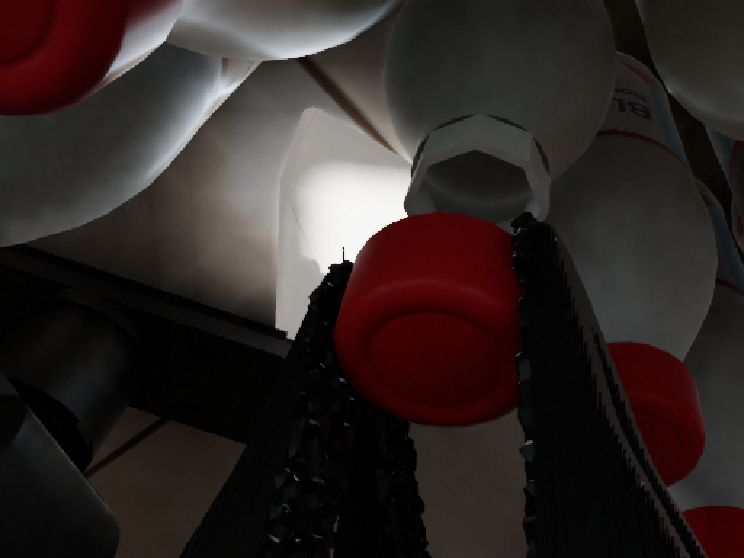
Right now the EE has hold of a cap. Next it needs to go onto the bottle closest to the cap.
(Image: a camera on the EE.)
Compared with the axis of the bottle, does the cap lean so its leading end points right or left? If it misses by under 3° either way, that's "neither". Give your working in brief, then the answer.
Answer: Leading end at (447, 294)
10 mm back along its center line: (438, 341)
If it were straight, that would be at (439, 336)
The difference has a component of 0.0 px left
At about 7.29 px/mm, that's 0.0 / 7.29 = 0.0 mm
Its back end leans asin(0.0 / 10) = 0° that way
Answer: neither
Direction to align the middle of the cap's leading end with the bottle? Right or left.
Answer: Right
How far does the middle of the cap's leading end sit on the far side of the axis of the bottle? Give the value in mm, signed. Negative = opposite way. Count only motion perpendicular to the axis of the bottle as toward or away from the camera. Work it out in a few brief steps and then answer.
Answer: Leading end at (447, 294), bottle at (474, 208)
Gap along the axis ≈ 19.7 mm
Pushed straight on, it lands at (460, 227)
Its miss has a component of 21.3 px farther from the camera
Scale that way ≈ 5.18 px/mm
Offset = 21.3 / 5.18 = 4.1 mm
Answer: 4.1
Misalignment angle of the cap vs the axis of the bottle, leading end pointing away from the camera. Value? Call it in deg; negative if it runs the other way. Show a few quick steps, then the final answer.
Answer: Leading end at (447, 294)
10 mm back along its center line: (438, 341)
If it were straight, that would be at (439, 336)
The difference has a component of 5.1 px farther from the camera
At about 5.6 px/mm, that's 5.1 / 5.6 = 0.9 mm
Its back end leans asin(0.9 / 10) = 5° that way, so its leading end points closer to the camera
Answer: -5
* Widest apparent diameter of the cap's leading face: 199 px
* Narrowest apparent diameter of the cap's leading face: 149 px
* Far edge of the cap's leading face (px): (435, 361)
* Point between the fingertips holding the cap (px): (445, 258)
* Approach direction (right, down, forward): [0.19, -0.56, 0.80]
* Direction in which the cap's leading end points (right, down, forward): [0.20, -0.63, 0.75]
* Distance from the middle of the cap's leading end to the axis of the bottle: 4.5 mm
